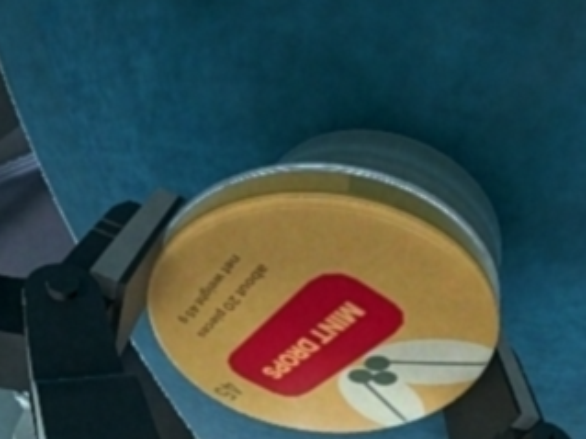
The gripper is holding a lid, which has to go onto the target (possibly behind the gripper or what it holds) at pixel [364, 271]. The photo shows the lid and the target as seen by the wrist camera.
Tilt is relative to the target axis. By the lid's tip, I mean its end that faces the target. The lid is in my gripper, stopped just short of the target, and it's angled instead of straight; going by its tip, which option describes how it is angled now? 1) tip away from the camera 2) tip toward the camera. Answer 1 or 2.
1

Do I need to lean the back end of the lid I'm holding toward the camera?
No.

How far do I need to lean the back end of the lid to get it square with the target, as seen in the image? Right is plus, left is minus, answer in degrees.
-12°

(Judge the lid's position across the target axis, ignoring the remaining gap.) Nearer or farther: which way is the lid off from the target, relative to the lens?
Nearer

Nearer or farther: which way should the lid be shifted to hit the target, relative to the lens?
Farther

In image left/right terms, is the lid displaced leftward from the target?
Yes

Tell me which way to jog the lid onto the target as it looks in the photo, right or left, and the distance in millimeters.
Right, 6 millimeters

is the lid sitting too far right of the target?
no
